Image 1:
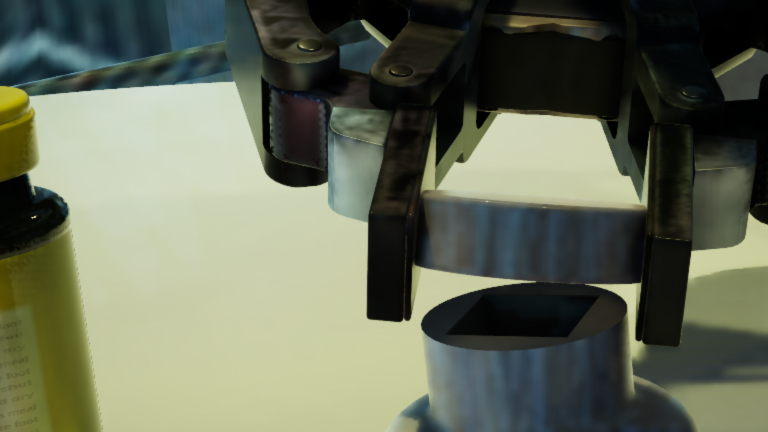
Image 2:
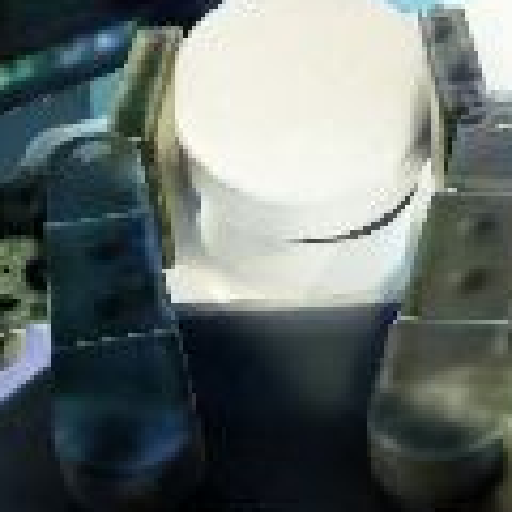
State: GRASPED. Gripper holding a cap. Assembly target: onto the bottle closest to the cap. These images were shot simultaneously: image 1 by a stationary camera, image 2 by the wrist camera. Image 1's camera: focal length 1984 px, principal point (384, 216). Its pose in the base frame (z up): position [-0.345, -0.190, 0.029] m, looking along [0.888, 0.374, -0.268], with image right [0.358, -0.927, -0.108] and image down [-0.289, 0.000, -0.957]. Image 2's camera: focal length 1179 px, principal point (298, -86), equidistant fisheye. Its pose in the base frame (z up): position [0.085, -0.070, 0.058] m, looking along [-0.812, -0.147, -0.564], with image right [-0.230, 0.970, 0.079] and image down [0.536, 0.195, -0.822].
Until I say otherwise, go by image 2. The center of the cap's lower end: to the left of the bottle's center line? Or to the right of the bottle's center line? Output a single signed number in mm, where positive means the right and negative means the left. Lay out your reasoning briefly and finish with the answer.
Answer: Lower end at (305, 125), bottle at (311, 159)
Gap along the axis ≈ 7.5 mm
Pushed straight on, it lands at (301, 158)
Its miss has a component of 10.4 px to the left
Scale that way ≈ 6.28 px/mm
Offset = 10.4 / 6.28 = 1.7 mm
Answer: -1.7
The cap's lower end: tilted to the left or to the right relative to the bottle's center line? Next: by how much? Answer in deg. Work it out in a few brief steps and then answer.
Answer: Lower end at (305, 125)
10 mm back along its center line: (301, 90)
If it were straight, that would be at (310, 78)
The difference has a component of 8.0 px to the left
At about 6.72 px/mm, that's 8.0 / 6.72 = 1.2 mm
Its tail end leans asin(1.2 / 10) = 7° that way, so its lower end points to the right
Answer: 7 degrees right
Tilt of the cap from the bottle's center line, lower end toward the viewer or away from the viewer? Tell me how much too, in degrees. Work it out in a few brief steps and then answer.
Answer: Lower end at (305, 125)
10 mm back along its center line: (301, 90)
If it were straight, that would be at (310, 78)
The difference has a component of 11.4 px toward the viewer
At about 4.53 px/mm, that's 11.4 / 4.53 = 2.5 mm
Its tail end leans asin(2.5 / 10) = 14° that way, so its lower end points away from the viewer
Answer: 14 degrees away
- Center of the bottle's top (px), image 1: (523, 314)
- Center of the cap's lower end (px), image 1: (529, 271)
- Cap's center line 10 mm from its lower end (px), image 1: (533, 212)
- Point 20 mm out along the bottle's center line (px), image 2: (323, 67)
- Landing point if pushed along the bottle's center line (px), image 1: (533, 314)
